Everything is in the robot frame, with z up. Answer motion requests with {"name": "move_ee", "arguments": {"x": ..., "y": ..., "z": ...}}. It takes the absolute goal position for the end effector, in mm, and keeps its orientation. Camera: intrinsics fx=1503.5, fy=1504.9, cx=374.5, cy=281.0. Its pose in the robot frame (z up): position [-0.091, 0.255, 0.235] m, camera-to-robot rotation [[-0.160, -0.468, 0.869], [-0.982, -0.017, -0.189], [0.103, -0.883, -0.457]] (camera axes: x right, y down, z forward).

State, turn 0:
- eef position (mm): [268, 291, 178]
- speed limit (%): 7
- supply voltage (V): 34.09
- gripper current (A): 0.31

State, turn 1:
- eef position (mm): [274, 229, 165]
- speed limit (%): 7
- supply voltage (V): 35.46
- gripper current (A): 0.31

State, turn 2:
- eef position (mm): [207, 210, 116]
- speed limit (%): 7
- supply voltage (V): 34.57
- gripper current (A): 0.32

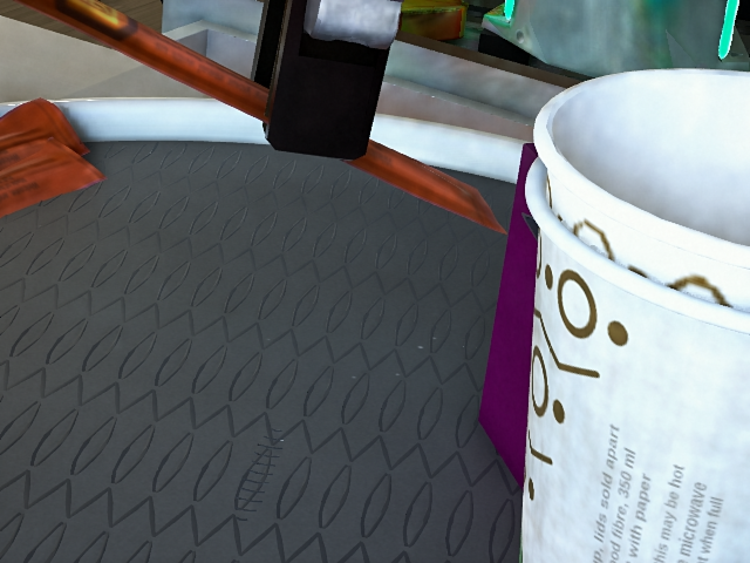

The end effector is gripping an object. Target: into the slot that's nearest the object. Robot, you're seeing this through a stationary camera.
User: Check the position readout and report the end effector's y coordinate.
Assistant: 210 mm

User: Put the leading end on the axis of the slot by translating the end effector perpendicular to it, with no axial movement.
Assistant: {"name": "move_ee", "arguments": {"x": 209, "y": 210, "z": 108}}

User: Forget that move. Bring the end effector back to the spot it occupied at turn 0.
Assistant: {"name": "move_ee", "arguments": {"x": 268, "y": 291, "z": 178}}
